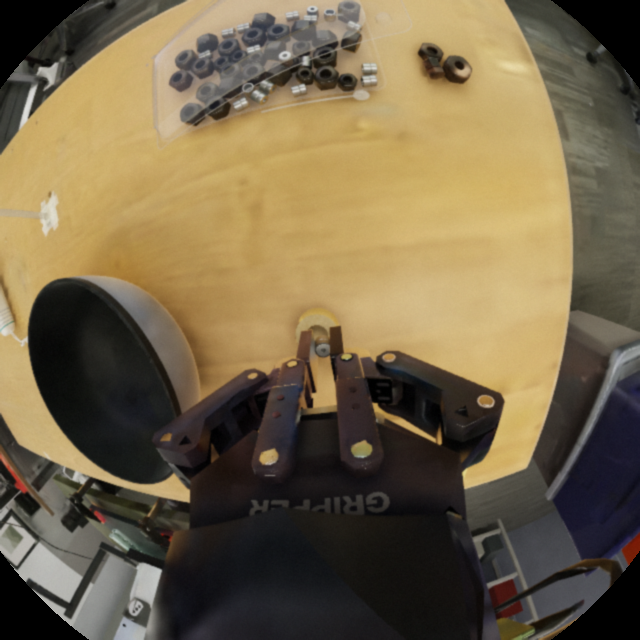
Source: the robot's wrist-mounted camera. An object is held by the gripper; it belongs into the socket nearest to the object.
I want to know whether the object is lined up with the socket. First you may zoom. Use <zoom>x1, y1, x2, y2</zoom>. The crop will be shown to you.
<zoom>270, 290, 370, 390</zoom>
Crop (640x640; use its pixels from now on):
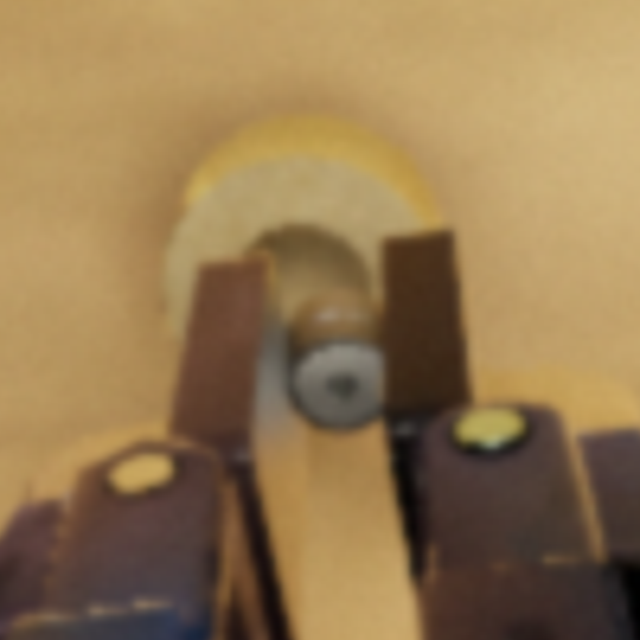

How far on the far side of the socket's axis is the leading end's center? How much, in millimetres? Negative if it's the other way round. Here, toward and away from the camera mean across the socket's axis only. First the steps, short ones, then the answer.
Leading end at [341, 335], socket at [301, 289]
Gap along the axis ≈ 22.8 mm
Pushed straight in, it lands at [350, 252]
Its miss has a component of 43.6 px towards the camera
Scale that way ≈ 8.47 px/mm
Offset = 43.6 / 8.47 = 5.1 mm
So: -5.1

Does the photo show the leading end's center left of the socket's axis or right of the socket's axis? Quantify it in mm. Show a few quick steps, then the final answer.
Leading end at [341, 335], socket at [301, 289]
Gap along the axis ≈ 22.8 mm
Pushed straight in, it lands at [350, 252]
Its miss has a component of 42.8 px right
Scale that way ≈ 9.11 px/mm
Offset = 42.8 / 9.11 = 4.7 mm
So: 4.7 mm right
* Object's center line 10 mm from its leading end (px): [342, 385]
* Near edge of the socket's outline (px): [310, 224]
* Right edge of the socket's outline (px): [370, 299]
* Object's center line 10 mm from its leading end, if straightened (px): [336, 378]
